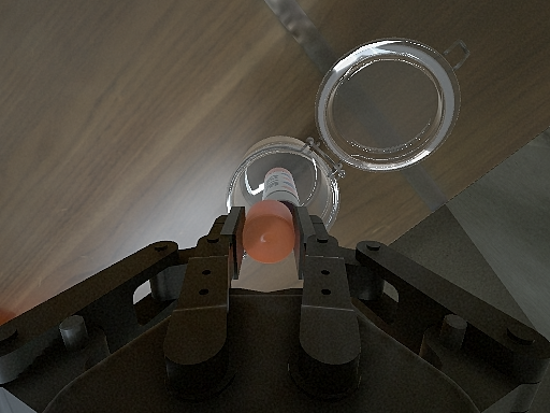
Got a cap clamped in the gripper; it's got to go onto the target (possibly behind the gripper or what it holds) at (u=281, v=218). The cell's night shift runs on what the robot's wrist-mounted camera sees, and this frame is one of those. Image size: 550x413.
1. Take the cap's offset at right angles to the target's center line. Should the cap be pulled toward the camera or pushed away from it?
pushed
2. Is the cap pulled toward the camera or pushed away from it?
pulled
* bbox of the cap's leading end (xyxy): [245, 199, 292, 243]
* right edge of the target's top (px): (302, 218)
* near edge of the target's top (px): (281, 199)
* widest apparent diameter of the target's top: 41 px
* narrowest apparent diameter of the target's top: 38 px
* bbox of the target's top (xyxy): [261, 199, 302, 237]
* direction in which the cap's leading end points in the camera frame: [-0.01, -0.32, 0.95]
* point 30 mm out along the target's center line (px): (283, 239)
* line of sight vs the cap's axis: 22°
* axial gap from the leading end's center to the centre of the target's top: 11.6 mm
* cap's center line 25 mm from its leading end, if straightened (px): (268, 240)
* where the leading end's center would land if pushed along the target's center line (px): (269, 214)
